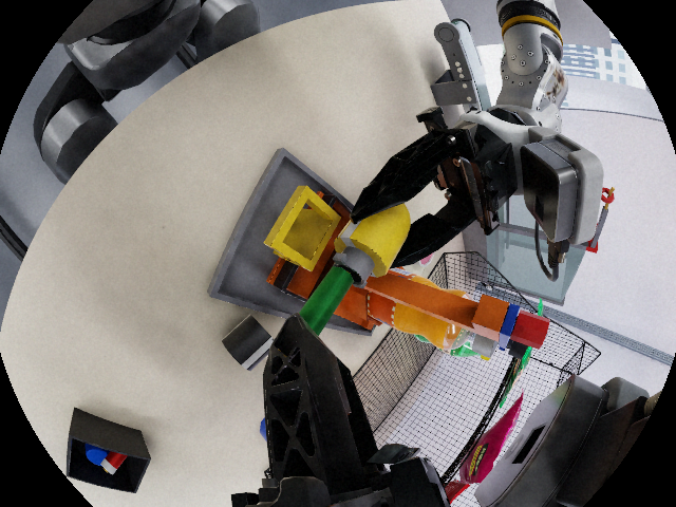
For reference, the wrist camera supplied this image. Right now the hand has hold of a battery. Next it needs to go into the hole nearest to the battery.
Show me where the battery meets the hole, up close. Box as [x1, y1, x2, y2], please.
[260, 230, 380, 350]
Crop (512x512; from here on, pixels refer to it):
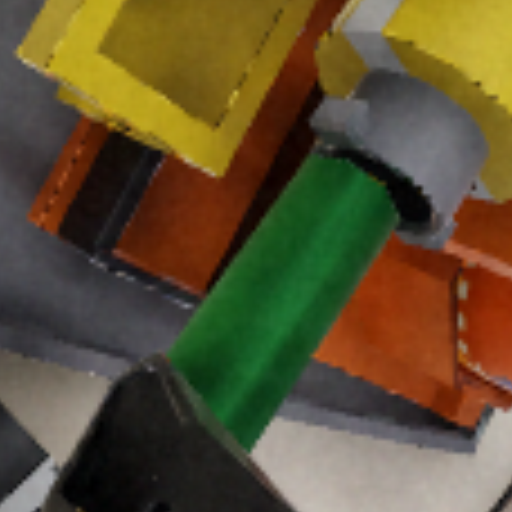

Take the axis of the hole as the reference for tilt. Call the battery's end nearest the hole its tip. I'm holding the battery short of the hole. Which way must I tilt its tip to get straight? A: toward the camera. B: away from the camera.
A

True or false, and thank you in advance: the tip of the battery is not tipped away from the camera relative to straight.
False

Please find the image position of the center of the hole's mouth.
[375, 191]

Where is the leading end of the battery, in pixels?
[351, 191]

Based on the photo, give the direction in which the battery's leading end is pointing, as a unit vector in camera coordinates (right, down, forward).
[0.51, -0.69, 0.52]

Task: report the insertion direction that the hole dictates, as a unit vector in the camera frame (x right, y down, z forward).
[0.54, -0.74, 0.40]

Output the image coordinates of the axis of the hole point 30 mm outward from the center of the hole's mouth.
[244, 385]

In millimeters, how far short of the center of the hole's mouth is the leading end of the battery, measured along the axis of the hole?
1.9 mm

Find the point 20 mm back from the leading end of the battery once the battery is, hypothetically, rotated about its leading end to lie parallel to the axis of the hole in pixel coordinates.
[264, 319]

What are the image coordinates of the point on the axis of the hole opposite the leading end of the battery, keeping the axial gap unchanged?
[368, 202]

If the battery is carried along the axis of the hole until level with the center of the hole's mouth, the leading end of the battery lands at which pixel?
[359, 180]

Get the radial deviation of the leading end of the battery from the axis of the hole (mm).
2.6

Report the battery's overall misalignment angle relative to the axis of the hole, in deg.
7.9
